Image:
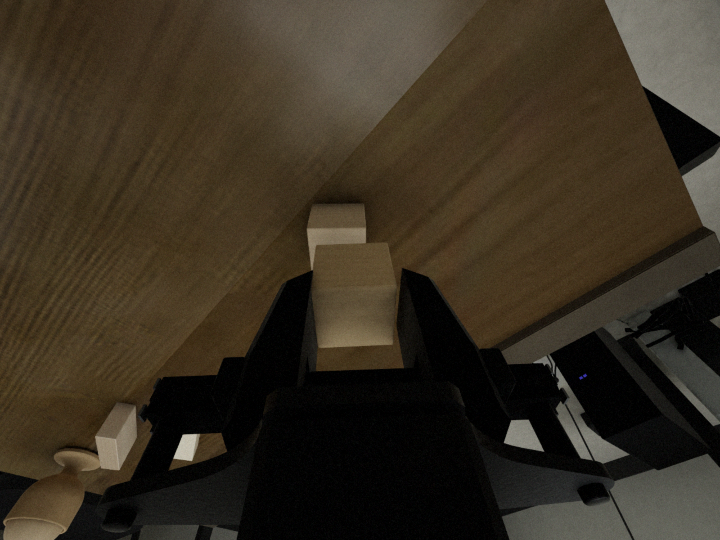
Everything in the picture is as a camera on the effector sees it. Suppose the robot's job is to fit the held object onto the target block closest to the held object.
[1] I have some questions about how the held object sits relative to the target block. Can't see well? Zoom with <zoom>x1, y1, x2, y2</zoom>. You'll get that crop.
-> <zoom>260, 130, 460, 330</zoom>
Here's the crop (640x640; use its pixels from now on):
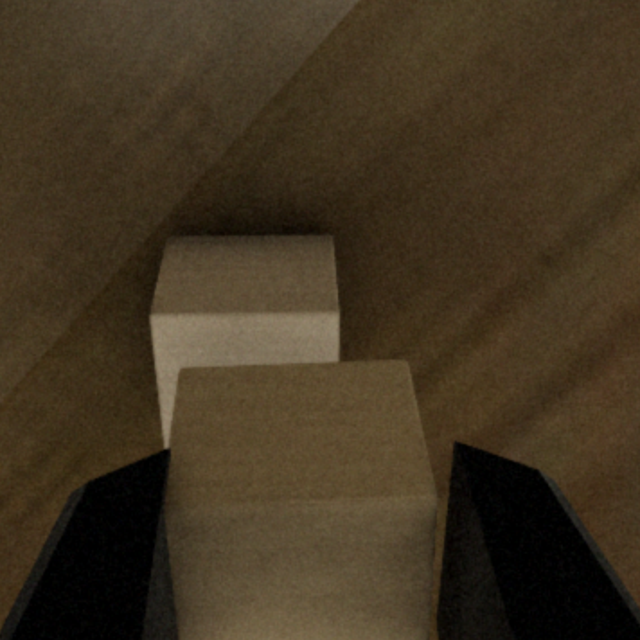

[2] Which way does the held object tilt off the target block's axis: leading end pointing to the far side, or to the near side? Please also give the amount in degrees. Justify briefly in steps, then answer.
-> Leading end at (296, 454)
20 mm back along its center line: (300, 556)
If it were straight, that would be at (298, 558)
The difference has a component of 2.0 px to the near side
At about 6.54 px/mm, that's 2.0 / 6.54 = 0.3 mm
Its rear end leans asin(0.3 / 20) = 1° that way, so its leading end points to the far side
=> Far side, 1°

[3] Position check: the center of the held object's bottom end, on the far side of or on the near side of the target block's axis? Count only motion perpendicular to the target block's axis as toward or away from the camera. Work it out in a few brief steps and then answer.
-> Leading end at (296, 454), target block at (248, 394)
Gap along the axis ≈ 26.0 mm
Pushed straight on, it lands at (295, 351)
Its miss has a component of 44.0 px to the near side
Scale that way ≈ 5.58 px/mm
Offset = 44.0 / 5.58 = 7.9 mm
=> Near side

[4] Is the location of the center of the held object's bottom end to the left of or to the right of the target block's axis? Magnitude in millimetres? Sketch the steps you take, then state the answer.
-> Leading end at (296, 454), target block at (248, 394)
Gap along the axis ≈ 26.0 mm
Pushed straight on, it lands at (295, 351)
Its miss has a component of 46.5 px right
Scale that way ≈ 6.56 px/mm
Offset = 46.5 / 6.56 = 7.1 mm
=> Right, 7.1 mm

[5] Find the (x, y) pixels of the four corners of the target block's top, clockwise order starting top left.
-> (147, 314), (340, 312), (338, 465), (165, 468)

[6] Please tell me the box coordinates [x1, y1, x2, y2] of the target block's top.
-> [147, 312, 340, 468]

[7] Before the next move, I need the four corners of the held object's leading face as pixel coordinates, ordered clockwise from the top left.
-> (178, 365), (407, 356), (401, 532), (198, 541)

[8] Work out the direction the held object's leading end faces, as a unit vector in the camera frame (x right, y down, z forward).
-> [-0.04, -0.58, 0.82]

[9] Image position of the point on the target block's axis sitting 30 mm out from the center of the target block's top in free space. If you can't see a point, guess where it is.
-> (240, 519)
